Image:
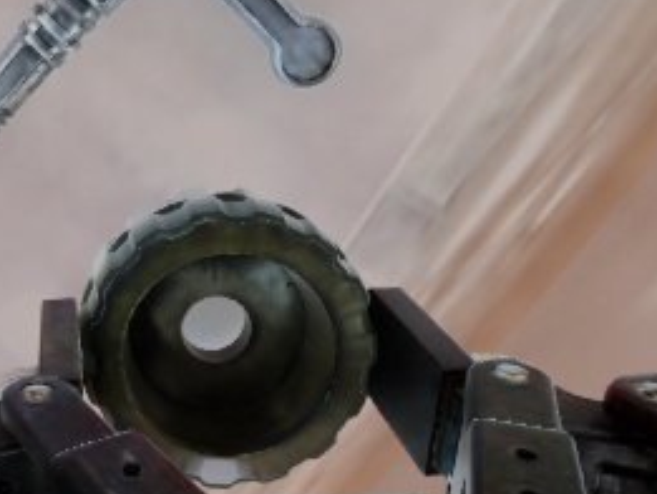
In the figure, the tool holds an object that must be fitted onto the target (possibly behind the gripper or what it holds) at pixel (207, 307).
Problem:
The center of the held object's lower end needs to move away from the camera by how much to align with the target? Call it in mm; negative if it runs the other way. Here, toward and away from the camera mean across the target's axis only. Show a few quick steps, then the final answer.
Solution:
Leading end at (211, 317), target at (207, 307)
Gap along the axis ≈ 6.6 mm
Pushed straight on, it lands at (208, 306)
Its miss has a component of 0.5 px towards the camera
Scale that way ≈ 3.85 px/mm
Offset = 0.5 / 3.85 = 0.1 mm
=> +0.1

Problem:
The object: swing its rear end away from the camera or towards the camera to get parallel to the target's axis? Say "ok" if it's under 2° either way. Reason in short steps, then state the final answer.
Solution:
If it were straight, the object would be seen about 24° from end-on
It's seen about 17° from end-on
Its rear end leans 24 - 17 = 7° towards the camera, so its leading end points away from the camera
=> away
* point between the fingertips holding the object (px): (210, 328)
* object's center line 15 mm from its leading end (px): (219, 336)
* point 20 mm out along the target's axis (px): (217, 342)
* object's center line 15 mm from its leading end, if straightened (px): (219, 345)
